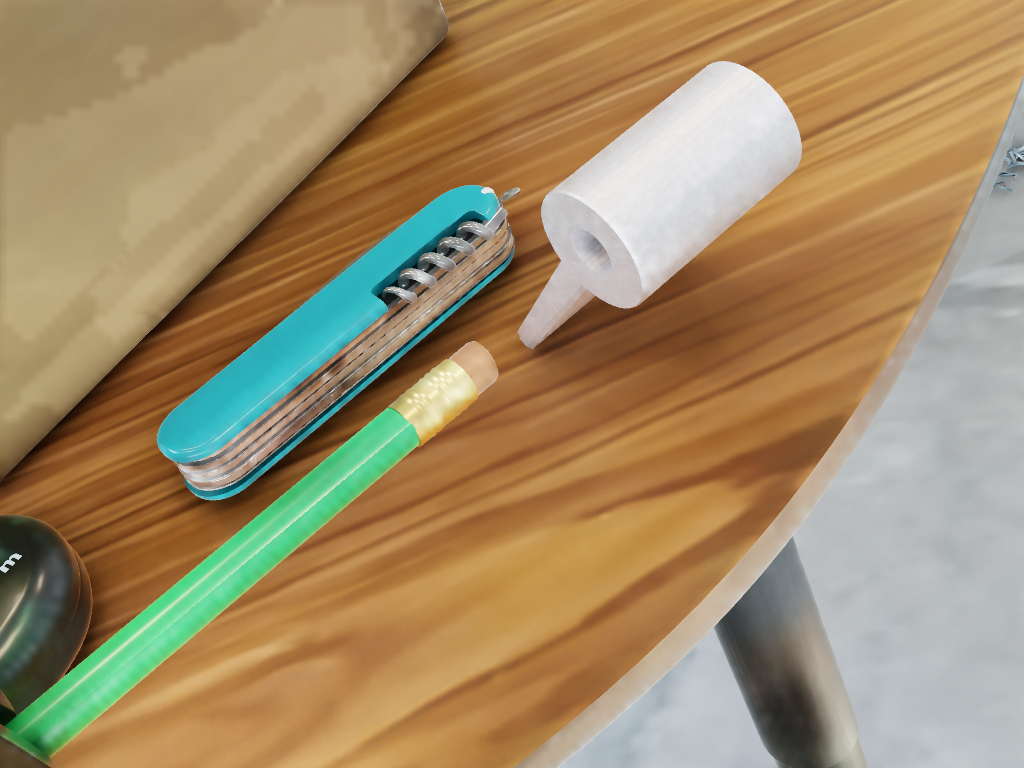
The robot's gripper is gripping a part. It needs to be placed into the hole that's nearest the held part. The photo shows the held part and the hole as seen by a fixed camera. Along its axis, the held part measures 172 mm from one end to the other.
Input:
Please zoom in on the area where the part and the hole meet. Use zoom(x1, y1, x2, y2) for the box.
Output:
zoom(360, 160, 660, 460)
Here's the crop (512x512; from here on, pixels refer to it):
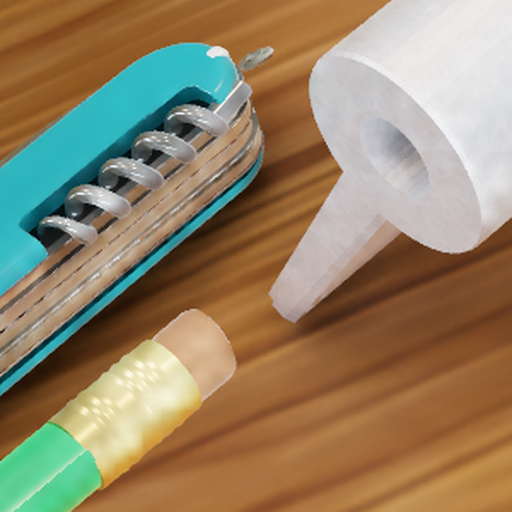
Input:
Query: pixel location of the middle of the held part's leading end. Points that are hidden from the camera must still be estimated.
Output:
(217,336)
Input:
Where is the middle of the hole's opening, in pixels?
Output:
(393,156)
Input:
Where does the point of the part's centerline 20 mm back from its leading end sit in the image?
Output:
(69,460)
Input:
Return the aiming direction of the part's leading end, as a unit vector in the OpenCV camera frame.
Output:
[0.72, -0.62, 0.32]
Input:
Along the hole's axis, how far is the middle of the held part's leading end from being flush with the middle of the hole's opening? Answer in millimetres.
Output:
26.5 mm
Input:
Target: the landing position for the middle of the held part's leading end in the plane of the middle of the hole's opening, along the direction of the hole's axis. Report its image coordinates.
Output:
(400,182)
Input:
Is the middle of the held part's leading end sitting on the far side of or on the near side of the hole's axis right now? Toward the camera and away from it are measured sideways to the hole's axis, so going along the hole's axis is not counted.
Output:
Far side
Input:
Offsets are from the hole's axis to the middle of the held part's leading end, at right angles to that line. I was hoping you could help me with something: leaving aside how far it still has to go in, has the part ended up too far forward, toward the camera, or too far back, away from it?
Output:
back
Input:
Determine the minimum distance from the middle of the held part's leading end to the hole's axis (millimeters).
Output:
3.7 mm
